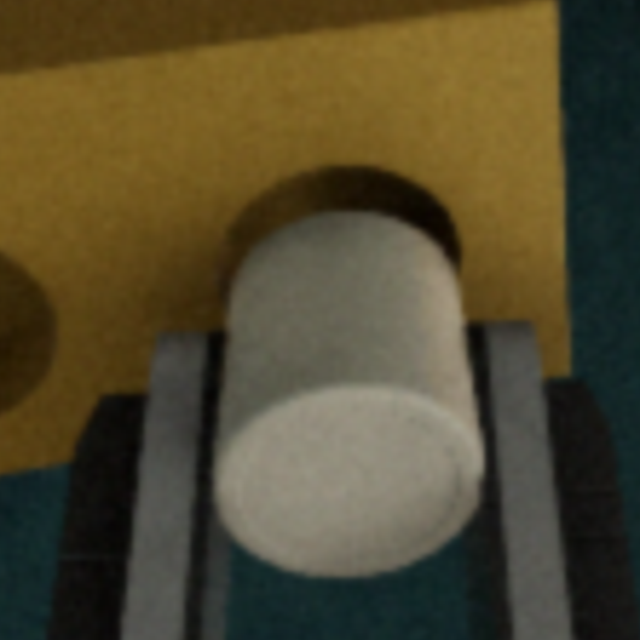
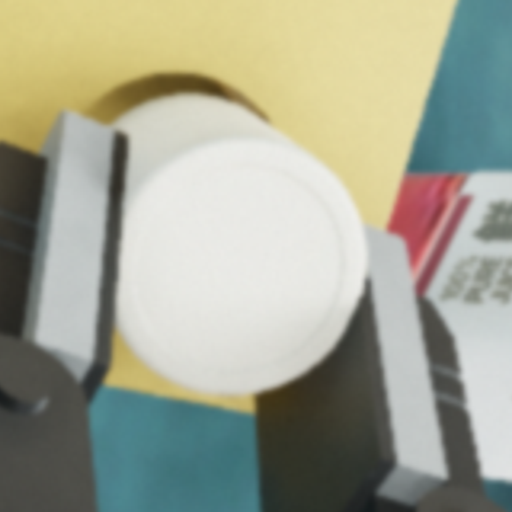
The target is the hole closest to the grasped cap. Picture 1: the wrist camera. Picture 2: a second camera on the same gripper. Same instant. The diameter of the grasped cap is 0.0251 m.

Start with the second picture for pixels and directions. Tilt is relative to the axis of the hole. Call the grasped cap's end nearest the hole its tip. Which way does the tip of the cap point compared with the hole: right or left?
Right
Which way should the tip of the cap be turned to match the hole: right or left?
Left
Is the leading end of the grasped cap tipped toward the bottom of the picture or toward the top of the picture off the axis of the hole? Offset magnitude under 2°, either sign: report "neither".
neither
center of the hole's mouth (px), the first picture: (340, 268)
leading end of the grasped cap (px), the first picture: (344, 301)
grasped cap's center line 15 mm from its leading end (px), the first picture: (347, 401)
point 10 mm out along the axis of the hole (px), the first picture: (348, 325)
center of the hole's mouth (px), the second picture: (170, 198)
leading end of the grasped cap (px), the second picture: (185, 209)
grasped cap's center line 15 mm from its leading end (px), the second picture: (214, 242)
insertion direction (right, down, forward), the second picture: [-0.27, -0.26, 0.93]
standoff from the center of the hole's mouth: 6.2 mm
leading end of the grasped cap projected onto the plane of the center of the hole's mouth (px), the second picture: (171, 197)
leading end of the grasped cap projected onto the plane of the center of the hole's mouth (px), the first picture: (340, 267)
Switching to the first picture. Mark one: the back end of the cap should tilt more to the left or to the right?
right
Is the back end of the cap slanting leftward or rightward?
It slants leftward.
